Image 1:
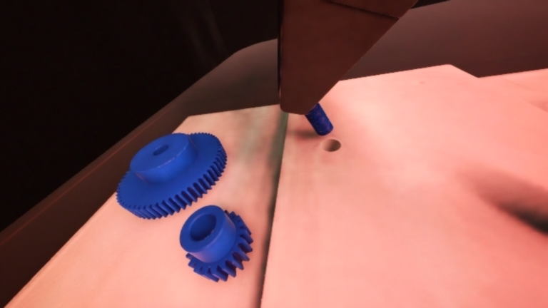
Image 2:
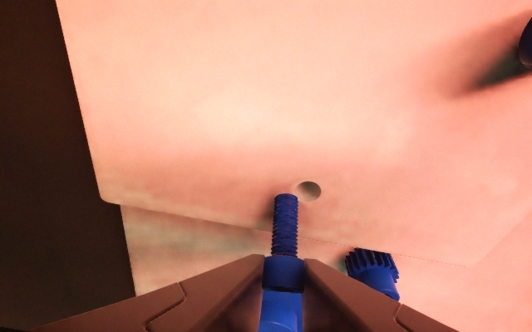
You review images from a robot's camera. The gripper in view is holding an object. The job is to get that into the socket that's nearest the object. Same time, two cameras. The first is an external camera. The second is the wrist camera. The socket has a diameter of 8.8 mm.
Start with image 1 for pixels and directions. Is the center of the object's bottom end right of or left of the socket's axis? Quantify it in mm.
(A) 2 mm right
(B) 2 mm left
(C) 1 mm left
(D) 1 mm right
B
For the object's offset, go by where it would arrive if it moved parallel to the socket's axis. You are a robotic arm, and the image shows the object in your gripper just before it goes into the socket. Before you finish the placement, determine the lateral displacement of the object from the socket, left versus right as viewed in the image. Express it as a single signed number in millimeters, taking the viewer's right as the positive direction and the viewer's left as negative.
-2 mm
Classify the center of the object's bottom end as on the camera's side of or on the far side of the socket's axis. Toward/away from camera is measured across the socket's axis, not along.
far side
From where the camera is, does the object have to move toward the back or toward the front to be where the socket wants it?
front
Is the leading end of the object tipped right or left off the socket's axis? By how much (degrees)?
24° right
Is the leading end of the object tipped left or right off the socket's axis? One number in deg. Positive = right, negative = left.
24
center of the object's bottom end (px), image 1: (325, 130)
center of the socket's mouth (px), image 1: (330, 144)
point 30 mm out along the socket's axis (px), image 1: (331, 80)
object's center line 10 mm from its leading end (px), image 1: (315, 115)
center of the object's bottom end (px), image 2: (286, 198)
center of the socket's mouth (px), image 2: (307, 192)
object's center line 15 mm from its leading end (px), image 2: (284, 243)
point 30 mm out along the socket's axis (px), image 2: (317, 267)
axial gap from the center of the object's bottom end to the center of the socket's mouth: 4 mm
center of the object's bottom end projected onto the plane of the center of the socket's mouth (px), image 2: (286, 192)
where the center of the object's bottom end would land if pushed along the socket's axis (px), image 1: (325, 136)
